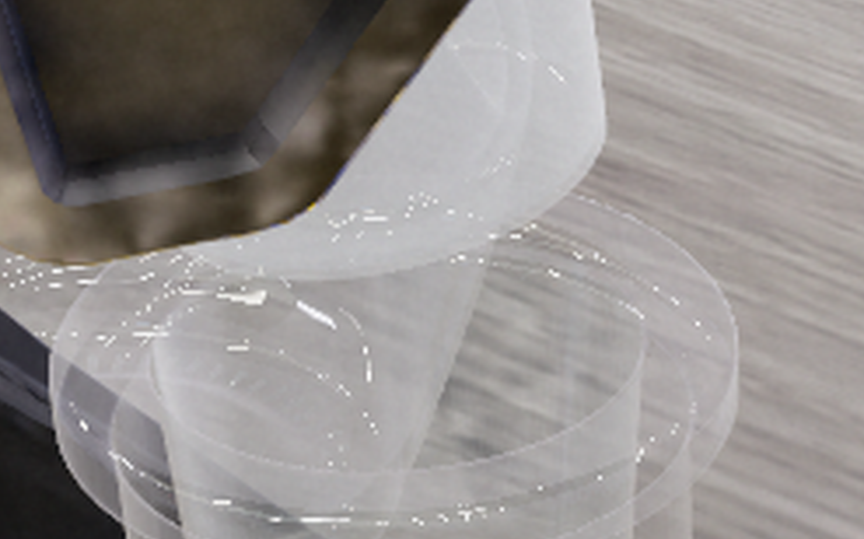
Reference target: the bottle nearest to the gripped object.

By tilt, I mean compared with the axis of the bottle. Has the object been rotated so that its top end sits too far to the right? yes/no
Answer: no

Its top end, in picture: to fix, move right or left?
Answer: right
